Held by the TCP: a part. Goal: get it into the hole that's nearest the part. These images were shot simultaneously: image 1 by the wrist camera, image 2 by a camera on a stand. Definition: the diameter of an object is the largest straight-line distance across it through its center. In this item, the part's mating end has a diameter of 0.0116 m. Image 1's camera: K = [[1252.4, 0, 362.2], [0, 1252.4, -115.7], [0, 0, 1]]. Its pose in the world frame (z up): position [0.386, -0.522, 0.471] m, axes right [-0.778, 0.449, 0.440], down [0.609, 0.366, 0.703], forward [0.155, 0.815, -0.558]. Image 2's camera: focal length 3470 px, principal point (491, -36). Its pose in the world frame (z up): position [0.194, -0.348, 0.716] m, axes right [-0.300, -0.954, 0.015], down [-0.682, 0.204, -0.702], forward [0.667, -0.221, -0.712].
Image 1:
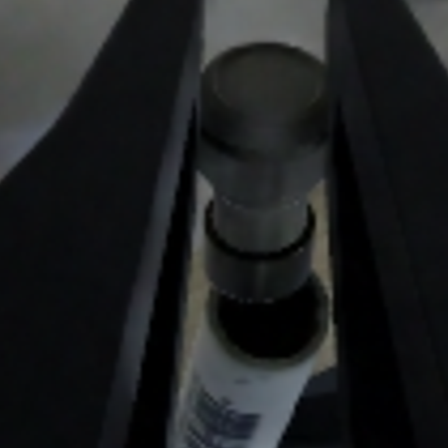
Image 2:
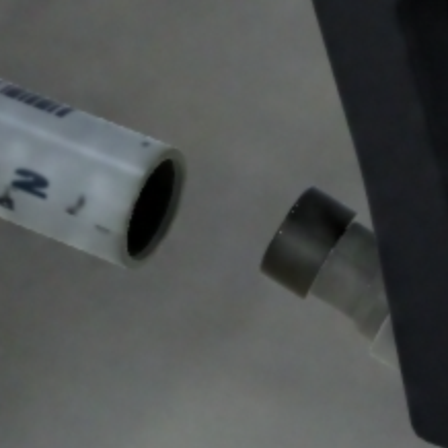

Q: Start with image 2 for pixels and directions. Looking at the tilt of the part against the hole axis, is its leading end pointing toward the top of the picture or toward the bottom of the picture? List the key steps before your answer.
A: Leading end at (284, 227)
10 mm back along its center line: (360, 274)
If it were straight, that would be at (363, 259)
The difference has a component of 15.7 px toward the bottom of the picture
At about 9.09 px/mm, that's 15.7 / 9.09 = 1.7 mm
Its tail end leans asin(1.7 / 10) = 10° that way, so its leading end points toward the top of the picture
So: up

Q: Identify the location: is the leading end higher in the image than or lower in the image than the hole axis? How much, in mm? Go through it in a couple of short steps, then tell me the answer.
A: Leading end at (284, 227), hole at (155, 209)
Gap along the axis ≈ 14.3 mm
Pushed straight in, it lands at (173, 183)
Its miss has a component of 30.6 px toward the top of the picture
Scale that way ≈ 8.97 px/mm
Offset = 30.6 / 8.97 = 3.4 mm
So: higher, 3.4 mm

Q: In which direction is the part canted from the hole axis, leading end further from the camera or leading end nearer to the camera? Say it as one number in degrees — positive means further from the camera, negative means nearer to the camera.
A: -14

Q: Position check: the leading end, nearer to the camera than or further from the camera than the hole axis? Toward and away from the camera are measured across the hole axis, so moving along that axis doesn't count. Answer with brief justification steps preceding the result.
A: Image 2: leading end at (284, 227), hole at (155, 209)
Image 1: leading end at (257, 261), hole at (269, 307)
Let g be the gap along the axis, d the offset away from image 2's camera, and s the offset downward in image 2
s ≈ -3.4 mm
In image 2 it looks 14.1 mm out along the axis: 0.93 g + 0.37 d = 14.1
In image 1 it looks -2.9 mm across the axis (right is positive): -0.98 d + 0.19 s = -2.9
Solving: g = 14.2 mm, d = 2.3 mm
So: further
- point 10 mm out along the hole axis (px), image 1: (284, 266)
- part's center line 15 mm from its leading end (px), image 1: (263, 154)
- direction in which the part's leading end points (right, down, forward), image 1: [-0.08, 0.86, 0.51]
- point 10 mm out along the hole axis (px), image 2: (233, 240)
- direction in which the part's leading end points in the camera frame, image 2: [-0.85, -0.51, 0.09]
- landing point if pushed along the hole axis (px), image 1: (237, 321)
